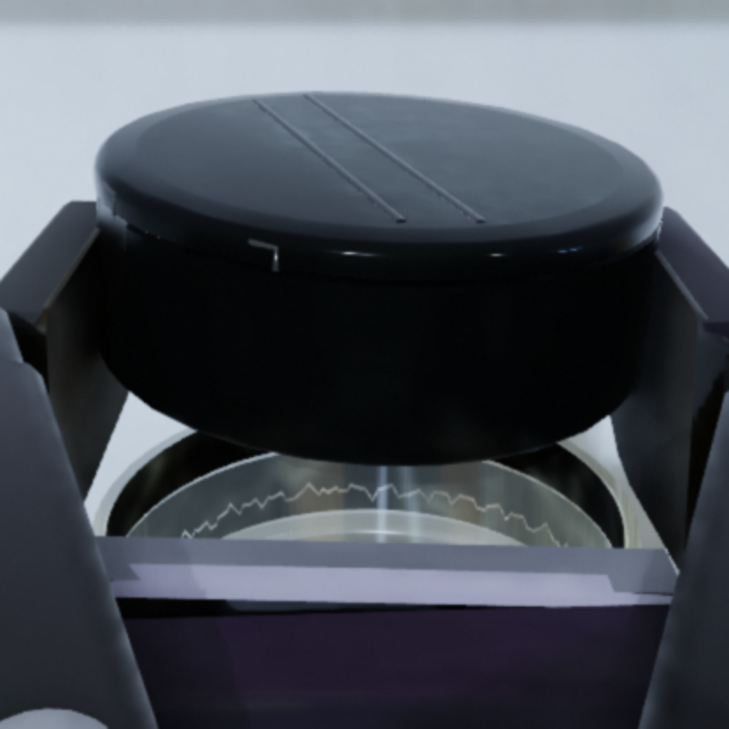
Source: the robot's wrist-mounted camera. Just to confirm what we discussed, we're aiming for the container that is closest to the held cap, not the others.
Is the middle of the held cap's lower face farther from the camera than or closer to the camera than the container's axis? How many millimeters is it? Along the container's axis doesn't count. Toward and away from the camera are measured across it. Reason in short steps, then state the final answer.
Bottom at (366, 333), container at (363, 511)
Gap along the axis ≈ 8.9 mm
Pushed straight on, it lands at (367, 411)
Its miss has a component of 99.3 px farther from the camera
Scale that way ≈ 5.09 px/mm
Offset = 99.3 / 5.09 = 19.5 mm
Answer: 19.5 mm farther
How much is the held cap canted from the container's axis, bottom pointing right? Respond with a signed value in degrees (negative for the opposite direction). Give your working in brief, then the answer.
Bottom at (366, 333)
10 mm back along its center line: (372, 241)
If it were straight, that would be at (365, 241)
The difference has a component of 6.7 px right
At about 10.01 px/mm, that's 6.7 / 10.01 = 0.7 mm
Its upper end leans asin(0.7 / 10) = 4° that way, so its bottom points left
Answer: -4
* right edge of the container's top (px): (638, 510)
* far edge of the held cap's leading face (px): (365, 243)
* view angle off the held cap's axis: 66°
